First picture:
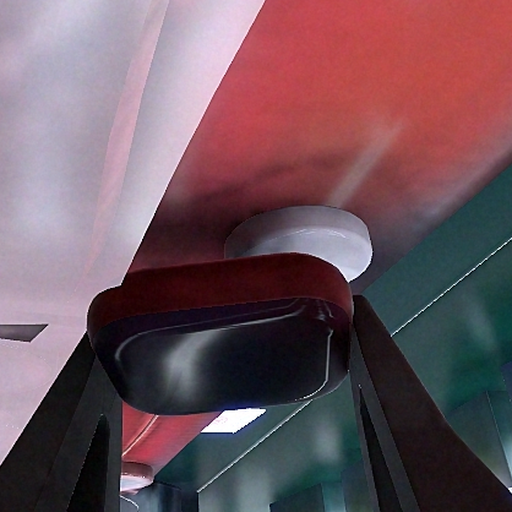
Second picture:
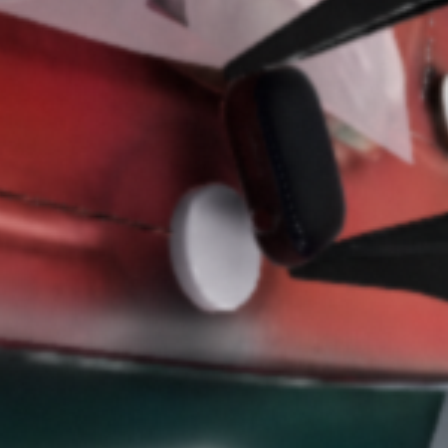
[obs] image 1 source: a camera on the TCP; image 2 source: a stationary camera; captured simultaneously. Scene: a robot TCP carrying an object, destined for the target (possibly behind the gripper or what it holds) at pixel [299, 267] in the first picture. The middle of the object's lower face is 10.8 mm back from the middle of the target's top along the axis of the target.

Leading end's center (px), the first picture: (224, 309)
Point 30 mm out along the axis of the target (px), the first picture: (321, 423)
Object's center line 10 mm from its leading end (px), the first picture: (227, 361)
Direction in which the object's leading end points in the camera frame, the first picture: [-0.07, -0.73, 0.69]
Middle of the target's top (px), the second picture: (227, 245)
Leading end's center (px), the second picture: (265, 167)
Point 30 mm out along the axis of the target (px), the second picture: (336, 227)
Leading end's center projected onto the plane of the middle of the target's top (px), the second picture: (229, 176)
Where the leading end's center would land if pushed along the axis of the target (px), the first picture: (221, 256)
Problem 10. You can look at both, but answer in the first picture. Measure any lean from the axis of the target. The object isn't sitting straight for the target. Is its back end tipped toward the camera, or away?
Toward
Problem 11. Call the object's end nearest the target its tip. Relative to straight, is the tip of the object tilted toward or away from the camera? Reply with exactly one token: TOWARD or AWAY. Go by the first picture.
AWAY
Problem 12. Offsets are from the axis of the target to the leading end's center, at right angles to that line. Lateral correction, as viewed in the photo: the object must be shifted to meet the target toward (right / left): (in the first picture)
Right
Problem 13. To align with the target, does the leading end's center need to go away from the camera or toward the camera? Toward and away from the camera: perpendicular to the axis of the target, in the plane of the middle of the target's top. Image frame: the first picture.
Away
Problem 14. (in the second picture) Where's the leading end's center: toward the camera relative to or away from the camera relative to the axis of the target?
Away
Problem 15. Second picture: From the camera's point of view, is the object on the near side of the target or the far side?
The far side.
